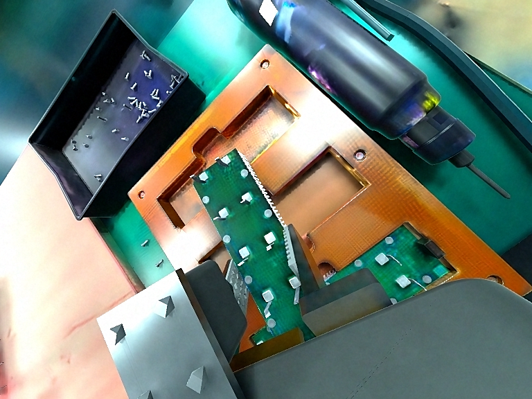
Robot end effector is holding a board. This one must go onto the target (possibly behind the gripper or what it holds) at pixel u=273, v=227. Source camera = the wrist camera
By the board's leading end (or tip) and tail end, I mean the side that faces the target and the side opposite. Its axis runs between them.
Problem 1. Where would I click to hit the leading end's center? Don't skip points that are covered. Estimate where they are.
(272, 255)
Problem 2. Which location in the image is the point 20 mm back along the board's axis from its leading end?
(266, 263)
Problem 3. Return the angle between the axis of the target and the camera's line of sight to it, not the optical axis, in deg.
13 degrees
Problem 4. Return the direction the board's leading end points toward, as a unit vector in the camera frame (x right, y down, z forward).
[0.24, 0.04, 0.97]
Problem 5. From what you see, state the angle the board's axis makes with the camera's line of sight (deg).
19 degrees
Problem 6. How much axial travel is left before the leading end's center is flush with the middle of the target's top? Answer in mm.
Hard to tell when looking along the axis: about 15 to 33 mm. A look from the side would help.
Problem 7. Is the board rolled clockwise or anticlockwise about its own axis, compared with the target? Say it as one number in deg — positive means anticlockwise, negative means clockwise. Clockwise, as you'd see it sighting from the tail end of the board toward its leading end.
-9
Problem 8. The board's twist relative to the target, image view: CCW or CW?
CW
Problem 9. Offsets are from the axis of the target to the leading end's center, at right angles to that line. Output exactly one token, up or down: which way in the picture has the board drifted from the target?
down
